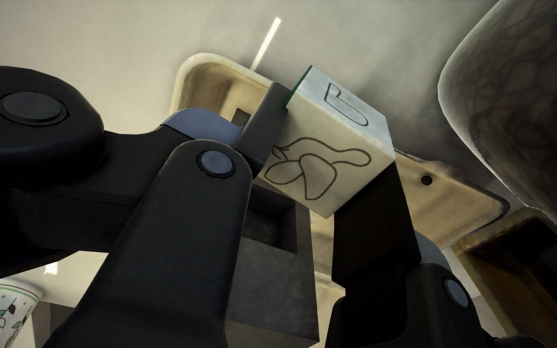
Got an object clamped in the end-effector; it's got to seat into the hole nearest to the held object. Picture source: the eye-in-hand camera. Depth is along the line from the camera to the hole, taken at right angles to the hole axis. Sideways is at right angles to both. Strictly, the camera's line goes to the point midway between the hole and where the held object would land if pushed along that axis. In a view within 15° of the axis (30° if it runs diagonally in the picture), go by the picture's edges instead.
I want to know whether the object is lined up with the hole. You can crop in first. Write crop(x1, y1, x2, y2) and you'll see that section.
crop(150, 60, 370, 280)
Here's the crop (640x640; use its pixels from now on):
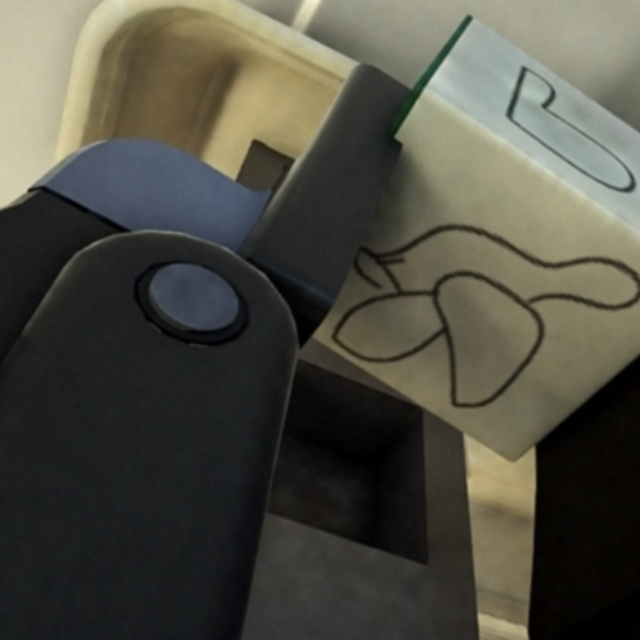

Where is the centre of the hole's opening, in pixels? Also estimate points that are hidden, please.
(328, 442)

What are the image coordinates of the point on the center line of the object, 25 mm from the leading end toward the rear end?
(546, 164)

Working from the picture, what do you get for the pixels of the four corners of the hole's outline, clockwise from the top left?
(242, 335), (424, 408), (428, 566), (197, 489)

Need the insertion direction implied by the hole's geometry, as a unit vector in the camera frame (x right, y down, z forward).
[-0.46, 0.68, 0.57]

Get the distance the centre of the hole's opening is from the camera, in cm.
10.5 cm

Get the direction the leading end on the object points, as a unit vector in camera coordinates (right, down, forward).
[-0.48, 0.64, 0.60]

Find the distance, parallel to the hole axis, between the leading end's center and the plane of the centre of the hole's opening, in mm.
26.2 mm

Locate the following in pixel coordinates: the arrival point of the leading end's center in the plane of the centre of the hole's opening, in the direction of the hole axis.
(333, 443)

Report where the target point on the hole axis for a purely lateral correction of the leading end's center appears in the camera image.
(416, 319)

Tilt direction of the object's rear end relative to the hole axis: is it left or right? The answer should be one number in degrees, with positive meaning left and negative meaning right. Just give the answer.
-2

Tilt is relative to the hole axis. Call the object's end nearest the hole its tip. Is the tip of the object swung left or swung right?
It's swung left.

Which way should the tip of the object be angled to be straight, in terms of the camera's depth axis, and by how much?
Toward the camera, 2°

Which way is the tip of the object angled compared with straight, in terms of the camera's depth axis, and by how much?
Away from the camera, 2°

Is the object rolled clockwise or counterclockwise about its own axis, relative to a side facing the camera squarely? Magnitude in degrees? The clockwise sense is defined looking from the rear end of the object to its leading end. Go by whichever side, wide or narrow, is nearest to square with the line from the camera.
counterclockwise, 10°

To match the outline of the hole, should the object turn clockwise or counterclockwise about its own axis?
counterclockwise

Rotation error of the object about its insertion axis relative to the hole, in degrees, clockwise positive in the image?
+14

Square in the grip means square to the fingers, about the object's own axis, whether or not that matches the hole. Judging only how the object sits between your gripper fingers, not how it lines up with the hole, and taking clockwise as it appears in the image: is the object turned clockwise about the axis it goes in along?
Yes

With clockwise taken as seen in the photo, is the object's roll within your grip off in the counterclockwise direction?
No

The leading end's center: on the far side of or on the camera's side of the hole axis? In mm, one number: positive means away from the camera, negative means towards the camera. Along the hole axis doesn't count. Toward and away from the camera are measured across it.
+0.4

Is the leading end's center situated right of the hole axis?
yes
